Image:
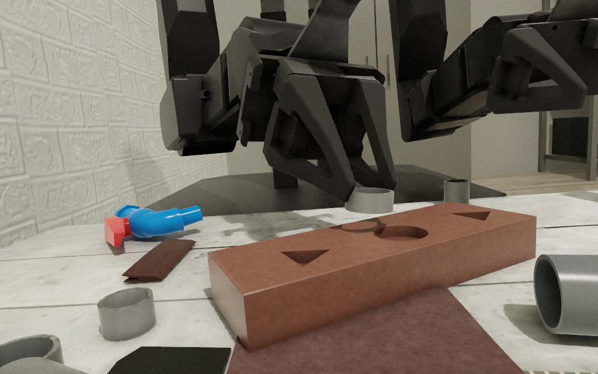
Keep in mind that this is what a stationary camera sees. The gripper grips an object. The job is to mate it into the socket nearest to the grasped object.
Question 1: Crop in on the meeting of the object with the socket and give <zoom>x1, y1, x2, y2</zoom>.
<zoom>260, 110, 440, 290</zoom>
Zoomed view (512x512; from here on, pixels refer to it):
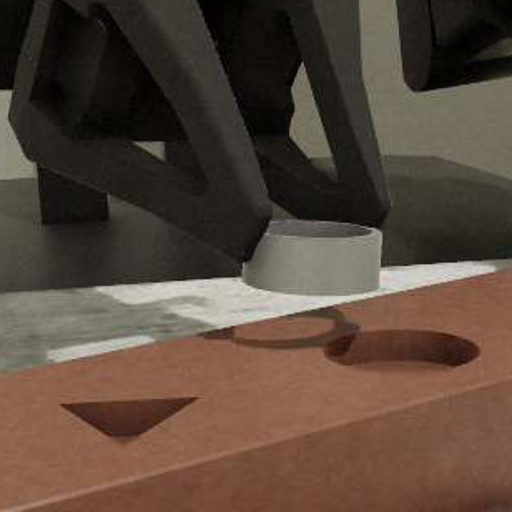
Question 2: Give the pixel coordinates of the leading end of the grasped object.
(309, 282)
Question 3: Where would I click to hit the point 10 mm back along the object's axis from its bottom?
(311, 234)
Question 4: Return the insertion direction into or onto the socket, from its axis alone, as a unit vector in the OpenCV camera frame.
[0.07, 0.99, 0.15]
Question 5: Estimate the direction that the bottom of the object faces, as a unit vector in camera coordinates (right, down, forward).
[-0.01, 0.99, 0.13]
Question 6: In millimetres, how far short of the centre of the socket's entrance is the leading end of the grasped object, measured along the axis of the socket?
11.2 mm
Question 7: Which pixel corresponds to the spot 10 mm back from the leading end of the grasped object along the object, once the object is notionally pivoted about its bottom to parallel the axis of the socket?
(307, 234)
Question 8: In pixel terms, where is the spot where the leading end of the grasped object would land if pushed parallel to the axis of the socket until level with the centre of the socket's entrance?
(312, 336)
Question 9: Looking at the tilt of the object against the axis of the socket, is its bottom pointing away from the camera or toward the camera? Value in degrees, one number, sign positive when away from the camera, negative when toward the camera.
-2
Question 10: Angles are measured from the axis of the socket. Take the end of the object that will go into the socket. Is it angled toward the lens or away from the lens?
Toward the lens
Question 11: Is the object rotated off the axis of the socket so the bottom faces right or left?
left
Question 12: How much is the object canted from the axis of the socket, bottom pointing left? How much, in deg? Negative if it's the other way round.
+5
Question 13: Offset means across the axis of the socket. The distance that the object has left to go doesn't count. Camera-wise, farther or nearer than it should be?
Farther
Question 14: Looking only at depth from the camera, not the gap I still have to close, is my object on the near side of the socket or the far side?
It's on the far side.
